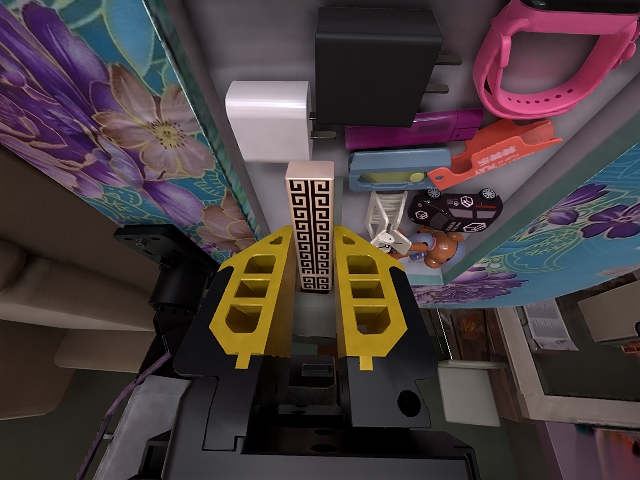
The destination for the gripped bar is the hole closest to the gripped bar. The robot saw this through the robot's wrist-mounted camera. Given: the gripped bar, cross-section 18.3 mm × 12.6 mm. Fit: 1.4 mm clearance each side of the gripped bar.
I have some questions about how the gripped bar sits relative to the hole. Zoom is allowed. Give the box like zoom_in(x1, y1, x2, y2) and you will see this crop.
zoom_in(260, 200, 380, 320)
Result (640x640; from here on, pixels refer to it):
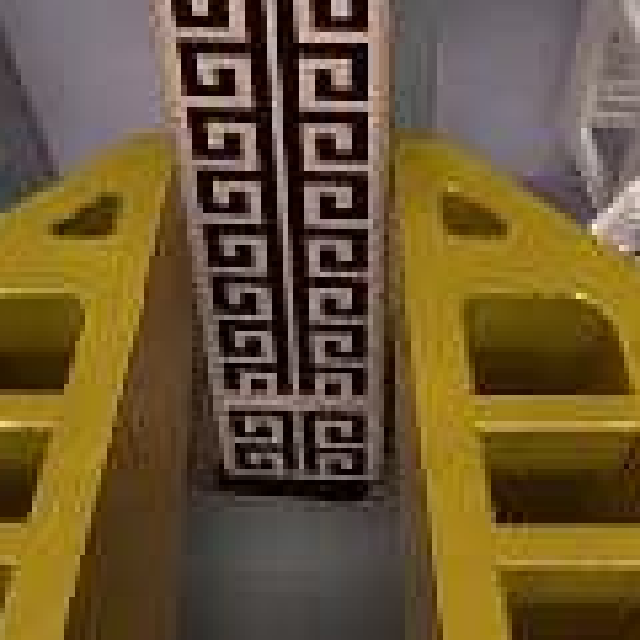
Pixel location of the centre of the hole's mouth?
(285,434)
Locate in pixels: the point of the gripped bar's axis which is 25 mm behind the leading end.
(295,306)
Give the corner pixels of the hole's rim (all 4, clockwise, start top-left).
(206,368), (377,380), (369,503), (190,490)
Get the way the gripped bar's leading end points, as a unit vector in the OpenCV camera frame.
[0.02, 0.66, 0.75]
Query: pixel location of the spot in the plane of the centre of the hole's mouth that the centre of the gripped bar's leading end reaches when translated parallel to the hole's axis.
(304,445)
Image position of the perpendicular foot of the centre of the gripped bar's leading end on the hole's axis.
(284,425)
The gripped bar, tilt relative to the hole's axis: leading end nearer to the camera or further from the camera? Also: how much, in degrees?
12° nearer
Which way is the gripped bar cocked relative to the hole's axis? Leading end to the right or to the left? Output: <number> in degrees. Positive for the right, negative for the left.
-1
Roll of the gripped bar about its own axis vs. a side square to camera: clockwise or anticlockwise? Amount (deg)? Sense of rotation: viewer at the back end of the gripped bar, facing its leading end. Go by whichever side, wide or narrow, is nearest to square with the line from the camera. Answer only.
7° clockwise
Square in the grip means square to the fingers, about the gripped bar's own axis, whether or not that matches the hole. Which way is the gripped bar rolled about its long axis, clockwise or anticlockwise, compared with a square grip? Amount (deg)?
2° clockwise
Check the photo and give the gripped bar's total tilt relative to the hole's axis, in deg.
12
